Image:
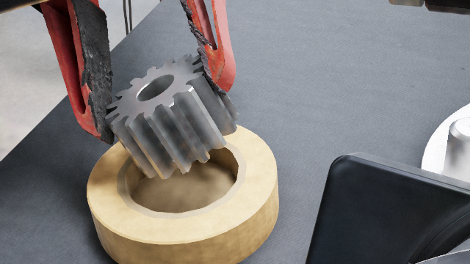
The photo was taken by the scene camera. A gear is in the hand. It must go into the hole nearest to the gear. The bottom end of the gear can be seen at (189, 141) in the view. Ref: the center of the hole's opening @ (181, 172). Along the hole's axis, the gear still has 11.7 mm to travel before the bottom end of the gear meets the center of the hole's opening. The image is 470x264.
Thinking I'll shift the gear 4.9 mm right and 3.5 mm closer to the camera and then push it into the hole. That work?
Not yet. That move goes the wrong way. Tilt the gear's top 21° right and 9° closer to the camera, pivoting on its lower end. Move the gear 4.9 mm left and 3.5 mm closer to the camera. Then guide it straight in.
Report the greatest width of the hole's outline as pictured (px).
116 px
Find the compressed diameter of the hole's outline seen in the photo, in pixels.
73 px
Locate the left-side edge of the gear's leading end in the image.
(140, 167)
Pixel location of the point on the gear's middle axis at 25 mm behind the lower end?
(155, 88)
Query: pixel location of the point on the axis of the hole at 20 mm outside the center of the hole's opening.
(174, 131)
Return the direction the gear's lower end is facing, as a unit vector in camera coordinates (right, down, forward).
[0.45, 0.76, 0.47]
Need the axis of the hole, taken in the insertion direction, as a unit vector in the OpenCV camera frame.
[0.08, 0.80, 0.60]
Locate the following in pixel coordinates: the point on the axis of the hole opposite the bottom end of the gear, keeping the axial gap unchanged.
(177, 148)
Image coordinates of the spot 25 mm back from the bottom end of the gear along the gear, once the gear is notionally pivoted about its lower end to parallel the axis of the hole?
(180, 85)
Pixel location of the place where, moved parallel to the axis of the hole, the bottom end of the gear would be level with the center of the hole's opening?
(193, 164)
